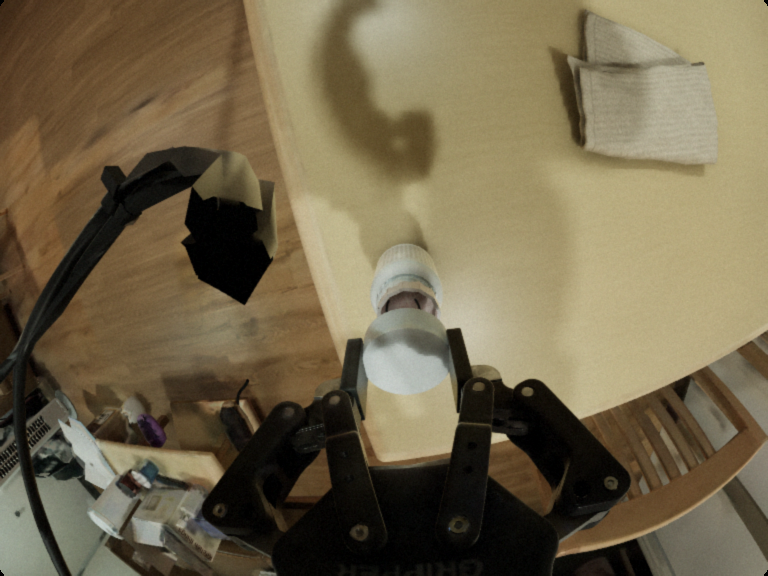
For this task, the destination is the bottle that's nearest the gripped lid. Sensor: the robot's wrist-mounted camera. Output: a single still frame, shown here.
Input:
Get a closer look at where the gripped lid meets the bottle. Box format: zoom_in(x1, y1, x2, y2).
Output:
zoom_in(310, 240, 470, 400)
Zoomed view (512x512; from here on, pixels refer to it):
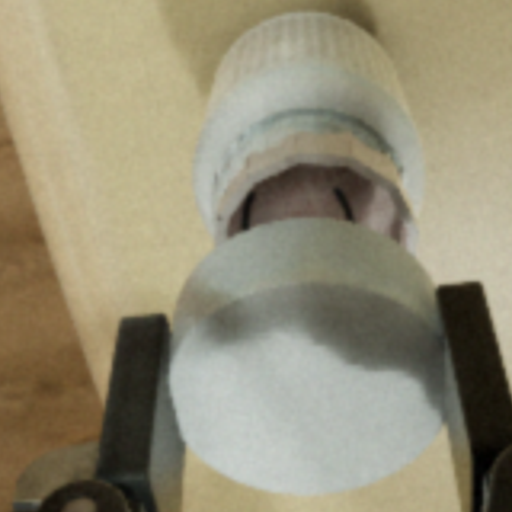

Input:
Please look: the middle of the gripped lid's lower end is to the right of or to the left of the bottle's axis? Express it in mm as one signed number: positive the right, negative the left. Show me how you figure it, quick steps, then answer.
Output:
Leading end at x=308, y=330, bottle at x=316, y=249
Gap along the axis ≈ 25.2 mm
Pushed straight on, it lands at x=306, y=264
Its miss has a component of 11.0 px to the left
Scale that way ≈ 5.42 px/mm
Offset = 11.0 / 5.42 = 2.0 mm
So: -2.0

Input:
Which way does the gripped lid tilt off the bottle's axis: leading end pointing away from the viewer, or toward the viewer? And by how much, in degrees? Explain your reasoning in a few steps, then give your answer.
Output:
Leading end at x=308, y=330
10 mm back along its center line: x=309, y=370
If it were straight, that would be at x=309, y=361
The difference has a component of 8.9 px away from the viewer
At about 5.48 px/mm, that's 8.9 / 5.48 = 1.6 mm
Its back end leans asin(1.6 / 10) = 9° that way, so its leading end points toward the viewer
So: toward, 9 degrees

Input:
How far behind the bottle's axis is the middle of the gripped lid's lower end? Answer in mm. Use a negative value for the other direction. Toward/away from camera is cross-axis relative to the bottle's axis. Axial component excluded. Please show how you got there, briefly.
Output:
Leading end at x=308, y=330, bottle at x=316, y=249
Gap along the axis ≈ 25.2 mm
Pushed straight on, it lands at x=306, y=264
Its miss has a component of 15.2 px away from the viewer
Scale that way ≈ 4.9 px/mm
Offset = 15.2 / 4.9 = 3.1 mm
So: 3.1
